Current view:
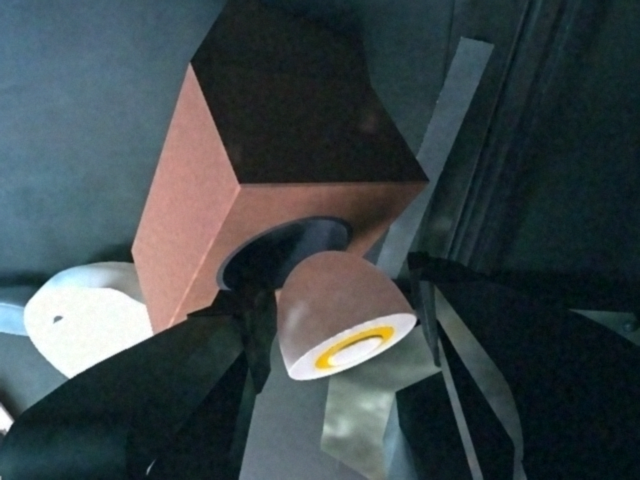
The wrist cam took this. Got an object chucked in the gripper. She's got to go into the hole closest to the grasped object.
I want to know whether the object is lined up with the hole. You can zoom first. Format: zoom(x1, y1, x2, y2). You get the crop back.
zoom(170, 100, 450, 380)
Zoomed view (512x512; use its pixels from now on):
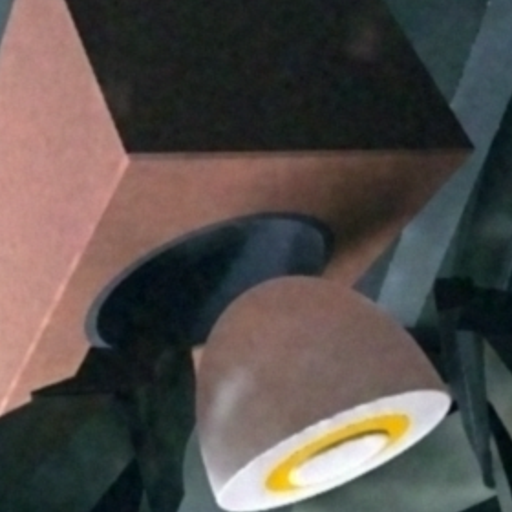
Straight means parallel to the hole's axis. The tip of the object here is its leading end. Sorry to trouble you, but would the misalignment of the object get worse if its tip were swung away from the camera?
Yes
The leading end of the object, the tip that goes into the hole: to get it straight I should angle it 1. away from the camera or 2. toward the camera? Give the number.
2
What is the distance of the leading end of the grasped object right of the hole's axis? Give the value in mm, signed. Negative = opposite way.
7
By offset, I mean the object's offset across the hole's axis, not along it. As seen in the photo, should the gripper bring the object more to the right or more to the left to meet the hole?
It should bring it more to the left.
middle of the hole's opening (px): (213, 291)
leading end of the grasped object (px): (262, 292)
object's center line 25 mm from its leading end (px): (325, 431)
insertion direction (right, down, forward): [-0.38, -0.82, 0.43]
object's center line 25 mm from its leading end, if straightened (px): (324, 432)
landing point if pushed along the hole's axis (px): (254, 273)
